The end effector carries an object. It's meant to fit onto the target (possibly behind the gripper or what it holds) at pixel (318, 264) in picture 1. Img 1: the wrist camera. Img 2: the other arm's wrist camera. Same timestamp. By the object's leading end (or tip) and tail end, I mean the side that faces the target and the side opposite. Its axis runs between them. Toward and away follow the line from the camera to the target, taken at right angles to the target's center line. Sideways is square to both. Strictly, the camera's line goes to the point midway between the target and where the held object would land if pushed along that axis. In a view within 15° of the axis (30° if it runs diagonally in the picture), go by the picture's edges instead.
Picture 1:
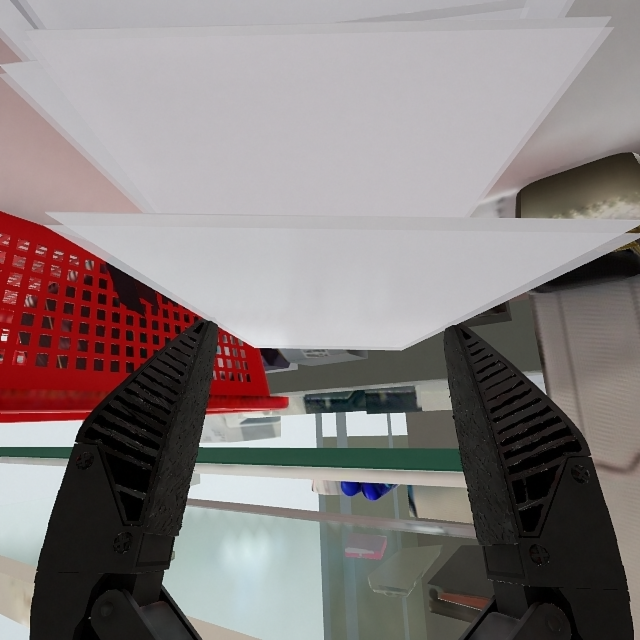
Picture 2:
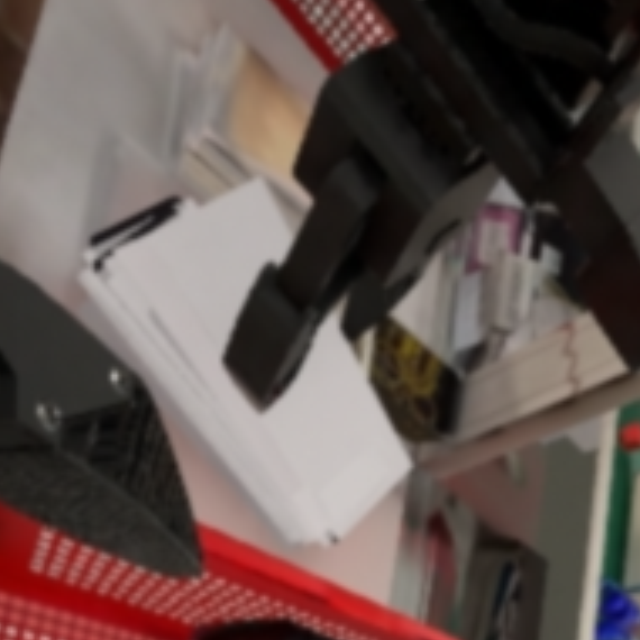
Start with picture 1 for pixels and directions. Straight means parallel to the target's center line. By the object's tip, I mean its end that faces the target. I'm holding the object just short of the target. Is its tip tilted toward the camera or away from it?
Toward the camera.
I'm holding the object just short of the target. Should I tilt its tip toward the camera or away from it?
Away from the camera.
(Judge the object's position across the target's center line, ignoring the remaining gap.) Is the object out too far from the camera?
Yes
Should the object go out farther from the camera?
No
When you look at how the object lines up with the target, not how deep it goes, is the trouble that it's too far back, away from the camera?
Yes
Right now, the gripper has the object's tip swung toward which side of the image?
Right
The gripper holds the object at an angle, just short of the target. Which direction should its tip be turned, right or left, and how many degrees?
Left, 4 degrees
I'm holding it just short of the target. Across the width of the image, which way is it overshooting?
To the right.
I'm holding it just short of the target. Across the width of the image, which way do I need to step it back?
To the left.
